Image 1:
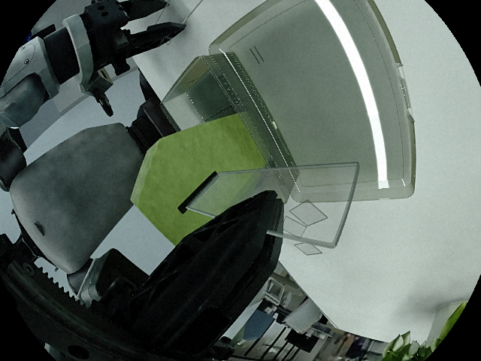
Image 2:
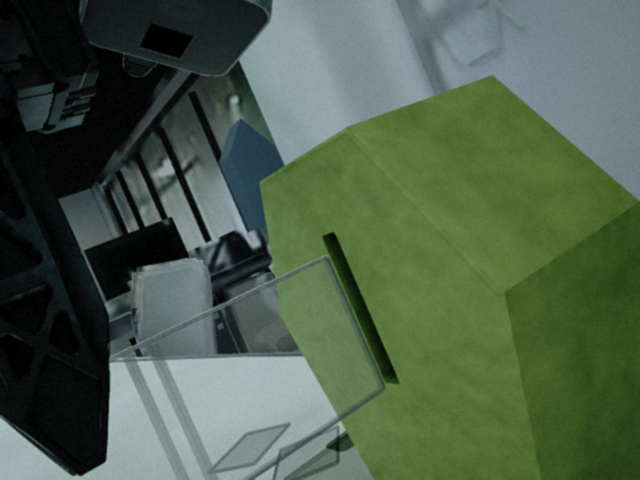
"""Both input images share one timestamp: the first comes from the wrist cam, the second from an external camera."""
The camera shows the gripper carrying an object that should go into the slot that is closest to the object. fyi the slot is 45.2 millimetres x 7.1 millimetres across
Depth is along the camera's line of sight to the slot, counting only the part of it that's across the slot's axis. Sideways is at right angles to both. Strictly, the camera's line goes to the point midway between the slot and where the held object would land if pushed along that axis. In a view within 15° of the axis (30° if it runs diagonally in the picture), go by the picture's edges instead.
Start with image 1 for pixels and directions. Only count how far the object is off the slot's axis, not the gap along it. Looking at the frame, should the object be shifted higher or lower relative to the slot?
Lower

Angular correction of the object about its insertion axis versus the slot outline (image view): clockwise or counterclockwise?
clockwise

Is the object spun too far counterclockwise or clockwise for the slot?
Counterclockwise

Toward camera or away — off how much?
1.8 mm away from the camera.
